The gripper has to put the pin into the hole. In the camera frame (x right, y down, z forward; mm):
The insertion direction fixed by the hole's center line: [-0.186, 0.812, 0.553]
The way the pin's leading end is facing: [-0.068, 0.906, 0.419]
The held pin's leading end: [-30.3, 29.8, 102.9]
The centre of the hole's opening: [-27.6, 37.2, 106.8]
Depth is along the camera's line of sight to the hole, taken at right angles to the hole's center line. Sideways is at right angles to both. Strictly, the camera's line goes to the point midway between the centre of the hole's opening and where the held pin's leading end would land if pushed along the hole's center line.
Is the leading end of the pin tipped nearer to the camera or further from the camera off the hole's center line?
Nearer
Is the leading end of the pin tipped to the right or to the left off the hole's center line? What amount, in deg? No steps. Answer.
Right, 5°
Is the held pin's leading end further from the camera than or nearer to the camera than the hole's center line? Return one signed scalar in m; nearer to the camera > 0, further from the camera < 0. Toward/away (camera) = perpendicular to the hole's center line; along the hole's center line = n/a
-0.0017
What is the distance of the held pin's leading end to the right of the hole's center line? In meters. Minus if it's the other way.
-0.0039
